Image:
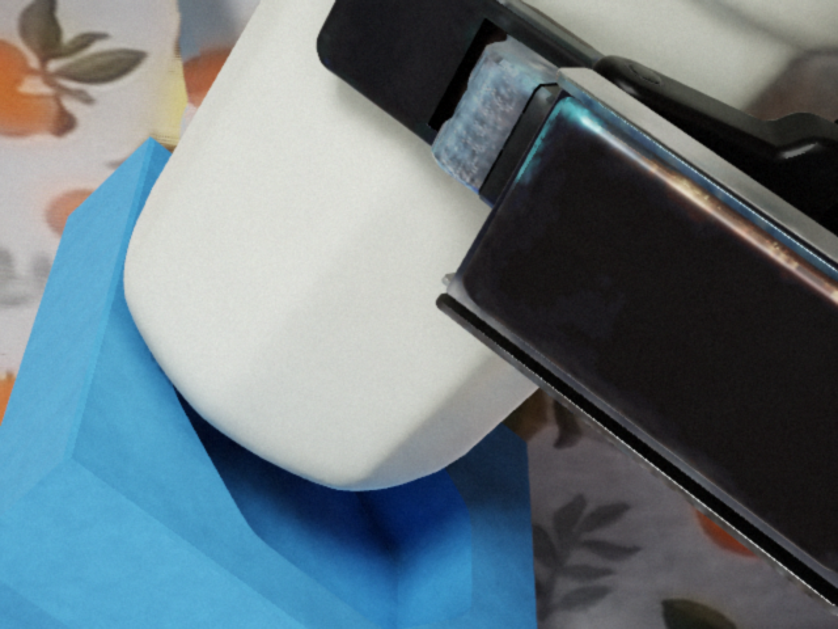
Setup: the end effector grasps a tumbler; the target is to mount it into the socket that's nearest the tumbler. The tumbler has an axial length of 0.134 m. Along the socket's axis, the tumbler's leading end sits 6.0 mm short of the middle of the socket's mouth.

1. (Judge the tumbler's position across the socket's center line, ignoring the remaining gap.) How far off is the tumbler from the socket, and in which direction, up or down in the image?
19.0 mm up
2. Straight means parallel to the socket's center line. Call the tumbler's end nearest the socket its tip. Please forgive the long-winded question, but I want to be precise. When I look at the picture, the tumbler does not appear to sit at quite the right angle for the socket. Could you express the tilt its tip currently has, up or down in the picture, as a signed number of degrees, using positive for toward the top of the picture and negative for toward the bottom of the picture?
-8°
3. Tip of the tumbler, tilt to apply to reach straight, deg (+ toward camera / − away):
8°
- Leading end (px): x=286, y=346
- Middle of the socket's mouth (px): x=331, y=453
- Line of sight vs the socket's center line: 62°
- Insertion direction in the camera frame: [-0.70, 0.59, 0.40]
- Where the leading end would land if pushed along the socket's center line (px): x=263, y=366
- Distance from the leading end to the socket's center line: 19.1 mm
